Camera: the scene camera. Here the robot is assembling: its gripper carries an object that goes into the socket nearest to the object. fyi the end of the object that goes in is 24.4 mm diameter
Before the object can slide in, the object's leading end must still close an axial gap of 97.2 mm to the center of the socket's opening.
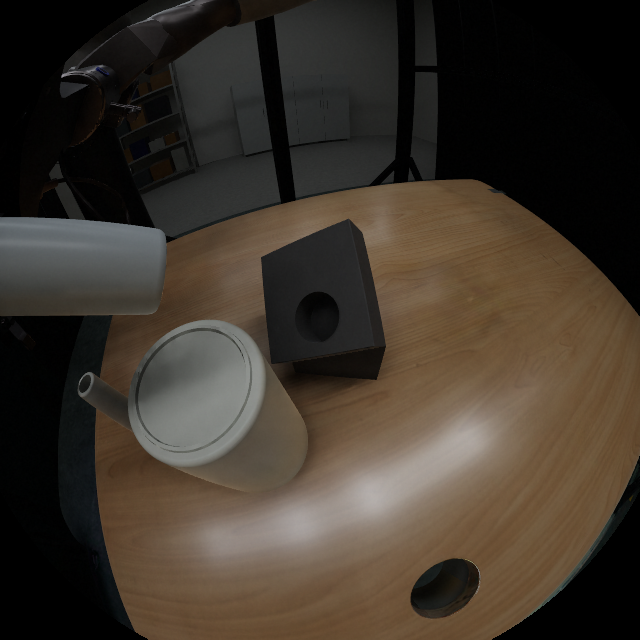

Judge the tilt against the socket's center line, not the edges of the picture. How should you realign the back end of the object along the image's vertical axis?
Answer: Tilt it up

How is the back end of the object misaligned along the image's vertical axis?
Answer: Tilted down

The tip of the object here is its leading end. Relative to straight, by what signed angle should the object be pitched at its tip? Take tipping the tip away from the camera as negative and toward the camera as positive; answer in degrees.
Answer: -8°

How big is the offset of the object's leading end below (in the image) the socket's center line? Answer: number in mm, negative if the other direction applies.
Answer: -4.3

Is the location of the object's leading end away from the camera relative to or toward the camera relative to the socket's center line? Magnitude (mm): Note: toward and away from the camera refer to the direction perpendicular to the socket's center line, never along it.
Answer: 4.6 mm toward

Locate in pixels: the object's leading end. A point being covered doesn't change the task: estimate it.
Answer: (157, 271)

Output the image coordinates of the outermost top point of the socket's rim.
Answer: (321, 291)

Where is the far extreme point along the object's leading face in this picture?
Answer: (149, 270)

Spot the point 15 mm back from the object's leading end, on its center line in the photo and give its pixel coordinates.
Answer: (108, 268)

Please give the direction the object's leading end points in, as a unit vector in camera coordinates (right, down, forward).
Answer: [0.64, -0.02, 0.77]

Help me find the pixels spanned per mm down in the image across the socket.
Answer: 1.7

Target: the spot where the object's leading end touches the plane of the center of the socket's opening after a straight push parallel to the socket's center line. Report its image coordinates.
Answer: (324, 311)

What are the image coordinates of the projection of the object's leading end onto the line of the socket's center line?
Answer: (149, 285)
